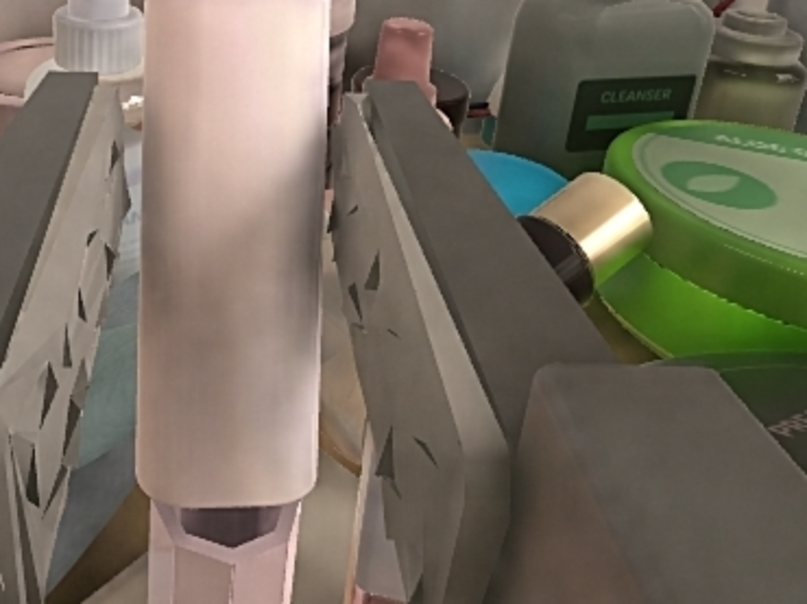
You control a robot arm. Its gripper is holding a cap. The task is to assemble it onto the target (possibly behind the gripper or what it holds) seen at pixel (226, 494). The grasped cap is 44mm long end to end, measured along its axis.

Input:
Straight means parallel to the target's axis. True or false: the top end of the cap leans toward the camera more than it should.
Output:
False

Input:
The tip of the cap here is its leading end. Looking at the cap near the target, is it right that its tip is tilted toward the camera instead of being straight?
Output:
Yes

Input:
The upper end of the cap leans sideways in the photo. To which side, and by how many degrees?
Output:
Left, 2°
